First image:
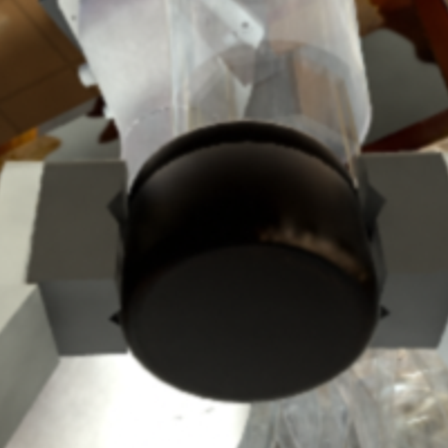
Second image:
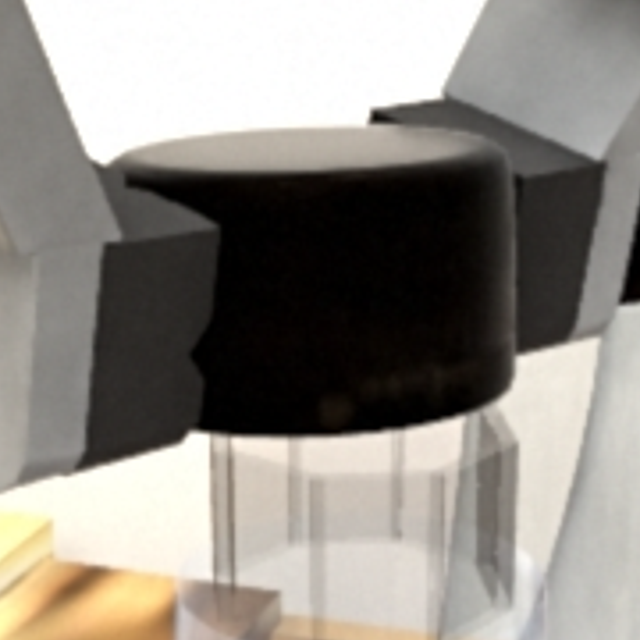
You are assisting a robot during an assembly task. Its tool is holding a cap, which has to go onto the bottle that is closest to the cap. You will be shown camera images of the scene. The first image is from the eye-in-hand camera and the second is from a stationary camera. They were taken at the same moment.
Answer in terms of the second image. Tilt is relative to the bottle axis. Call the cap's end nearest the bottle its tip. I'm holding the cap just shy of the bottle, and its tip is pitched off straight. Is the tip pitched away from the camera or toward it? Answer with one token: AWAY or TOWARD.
TOWARD

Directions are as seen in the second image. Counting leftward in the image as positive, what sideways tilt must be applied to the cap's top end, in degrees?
-2°

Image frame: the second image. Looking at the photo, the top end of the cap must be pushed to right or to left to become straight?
right

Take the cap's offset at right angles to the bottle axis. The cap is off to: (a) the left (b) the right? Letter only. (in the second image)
a

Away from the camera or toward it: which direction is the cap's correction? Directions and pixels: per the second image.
Away from the camera.

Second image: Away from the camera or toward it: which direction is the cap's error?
Toward the camera.

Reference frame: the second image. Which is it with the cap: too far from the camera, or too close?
Too close to the camera, 3.5 mm.
